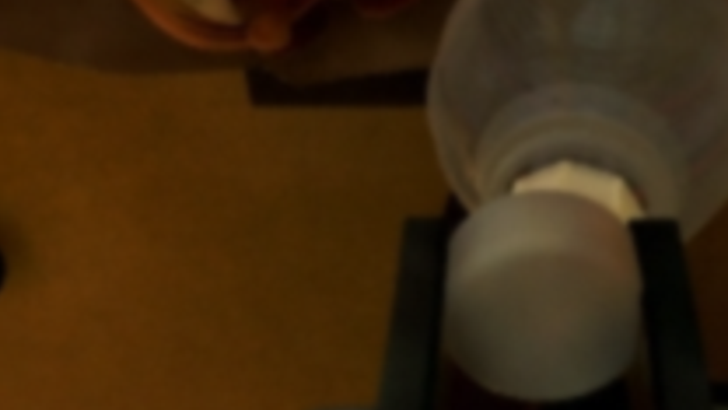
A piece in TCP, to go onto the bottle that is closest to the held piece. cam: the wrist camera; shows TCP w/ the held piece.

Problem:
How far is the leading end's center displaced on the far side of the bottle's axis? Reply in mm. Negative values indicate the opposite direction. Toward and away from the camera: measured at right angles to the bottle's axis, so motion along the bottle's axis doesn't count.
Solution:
-1
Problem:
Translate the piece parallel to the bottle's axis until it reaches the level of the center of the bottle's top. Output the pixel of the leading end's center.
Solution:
(546, 244)
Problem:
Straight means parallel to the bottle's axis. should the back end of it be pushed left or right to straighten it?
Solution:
left
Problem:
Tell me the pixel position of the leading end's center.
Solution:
(541, 271)
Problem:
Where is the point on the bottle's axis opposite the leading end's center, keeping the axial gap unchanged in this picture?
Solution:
(566, 281)
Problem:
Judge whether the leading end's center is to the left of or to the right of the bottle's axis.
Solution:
Left
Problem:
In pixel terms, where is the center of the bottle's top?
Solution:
(569, 254)
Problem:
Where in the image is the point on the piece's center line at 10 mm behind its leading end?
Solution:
(544, 323)
